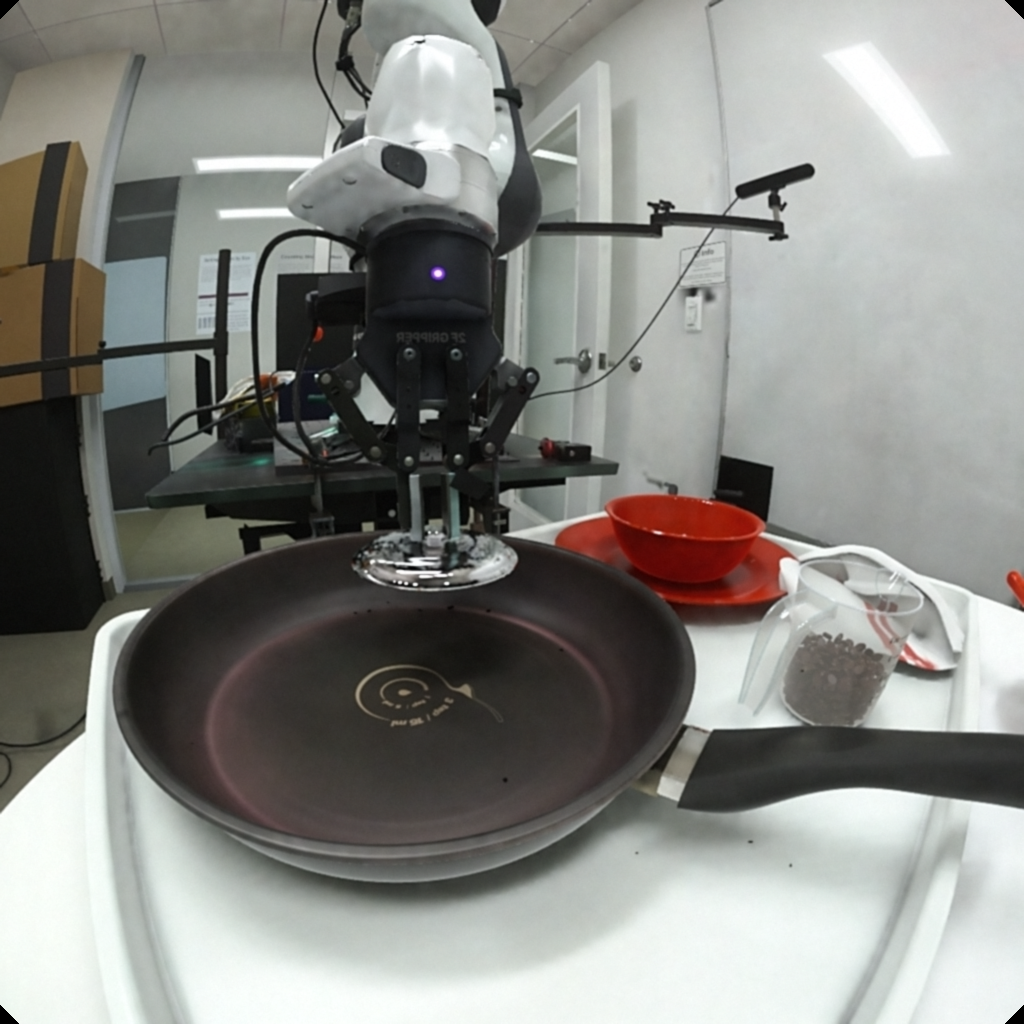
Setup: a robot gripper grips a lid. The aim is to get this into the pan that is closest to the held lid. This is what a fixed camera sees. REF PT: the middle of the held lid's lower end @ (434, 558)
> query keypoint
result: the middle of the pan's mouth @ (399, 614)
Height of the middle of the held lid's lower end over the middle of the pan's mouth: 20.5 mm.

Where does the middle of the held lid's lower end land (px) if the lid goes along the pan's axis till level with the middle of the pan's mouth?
(435, 590)
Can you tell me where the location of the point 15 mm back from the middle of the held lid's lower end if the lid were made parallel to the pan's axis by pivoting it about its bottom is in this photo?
(434, 534)
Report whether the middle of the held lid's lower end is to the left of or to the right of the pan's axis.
right
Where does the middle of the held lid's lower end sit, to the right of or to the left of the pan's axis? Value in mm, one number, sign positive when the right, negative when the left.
21.4
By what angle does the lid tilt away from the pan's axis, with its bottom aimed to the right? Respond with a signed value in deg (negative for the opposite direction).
0
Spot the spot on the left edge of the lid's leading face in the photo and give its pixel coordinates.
(352, 561)
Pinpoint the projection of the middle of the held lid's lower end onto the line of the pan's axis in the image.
(397, 579)
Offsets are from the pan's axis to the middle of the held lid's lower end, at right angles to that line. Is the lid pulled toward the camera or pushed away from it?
pushed
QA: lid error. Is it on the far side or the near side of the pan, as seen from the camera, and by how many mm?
Far side, 29.4 mm
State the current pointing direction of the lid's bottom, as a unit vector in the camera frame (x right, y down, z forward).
[-0.02, 0.97, 0.25]
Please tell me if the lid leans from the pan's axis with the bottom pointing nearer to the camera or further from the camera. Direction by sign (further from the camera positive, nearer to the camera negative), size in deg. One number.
-1
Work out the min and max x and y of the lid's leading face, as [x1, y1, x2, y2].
[351, 534, 517, 591]
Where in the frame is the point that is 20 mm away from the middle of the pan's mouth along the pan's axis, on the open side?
(397, 580)
